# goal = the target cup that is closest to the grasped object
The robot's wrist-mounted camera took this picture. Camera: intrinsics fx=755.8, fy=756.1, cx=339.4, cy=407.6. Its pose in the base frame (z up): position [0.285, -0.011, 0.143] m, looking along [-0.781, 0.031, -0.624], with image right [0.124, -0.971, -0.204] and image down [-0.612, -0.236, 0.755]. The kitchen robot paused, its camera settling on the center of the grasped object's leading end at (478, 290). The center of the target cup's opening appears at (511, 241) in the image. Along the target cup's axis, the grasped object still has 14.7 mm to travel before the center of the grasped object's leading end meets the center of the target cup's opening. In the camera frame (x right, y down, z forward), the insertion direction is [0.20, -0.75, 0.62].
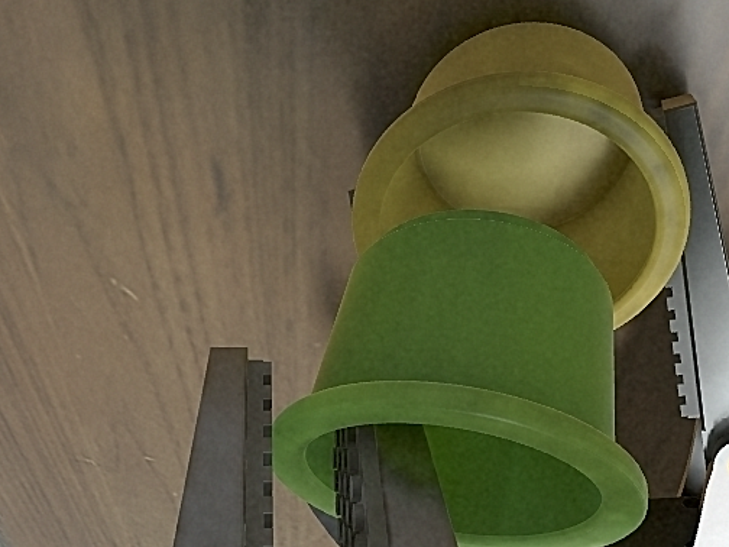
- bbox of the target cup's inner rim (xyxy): [377, 113, 656, 338]
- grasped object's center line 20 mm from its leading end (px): (460, 403)
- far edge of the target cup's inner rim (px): (497, 338)
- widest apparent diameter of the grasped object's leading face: 240 px
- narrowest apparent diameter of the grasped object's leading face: 144 px
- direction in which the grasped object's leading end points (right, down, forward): [0.21, -0.88, 0.44]
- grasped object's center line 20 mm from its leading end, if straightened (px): (465, 385)
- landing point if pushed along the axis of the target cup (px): (486, 232)
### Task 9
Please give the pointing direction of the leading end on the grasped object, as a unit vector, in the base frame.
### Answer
[0.22, 0.02, -0.97]
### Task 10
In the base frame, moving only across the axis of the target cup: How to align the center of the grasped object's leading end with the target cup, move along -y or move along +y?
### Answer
-y
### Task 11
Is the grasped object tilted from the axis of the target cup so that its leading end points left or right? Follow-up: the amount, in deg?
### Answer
1.3° right
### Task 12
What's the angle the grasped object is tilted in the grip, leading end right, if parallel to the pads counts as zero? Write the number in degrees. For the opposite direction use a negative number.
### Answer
14.4
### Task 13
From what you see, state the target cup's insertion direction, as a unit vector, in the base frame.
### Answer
[0.00, 0.00, -1.00]
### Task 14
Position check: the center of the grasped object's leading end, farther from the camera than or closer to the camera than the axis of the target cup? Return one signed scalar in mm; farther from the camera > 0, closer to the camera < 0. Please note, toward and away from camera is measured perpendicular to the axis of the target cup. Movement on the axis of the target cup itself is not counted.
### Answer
-1.5
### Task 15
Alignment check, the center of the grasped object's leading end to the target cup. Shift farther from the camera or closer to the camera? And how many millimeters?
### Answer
1.5 mm farther
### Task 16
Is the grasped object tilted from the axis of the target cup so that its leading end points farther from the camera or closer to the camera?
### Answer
closer
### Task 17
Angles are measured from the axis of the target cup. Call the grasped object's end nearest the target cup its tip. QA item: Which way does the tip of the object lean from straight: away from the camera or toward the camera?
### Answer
The tip leans 12.8° toward the camera.
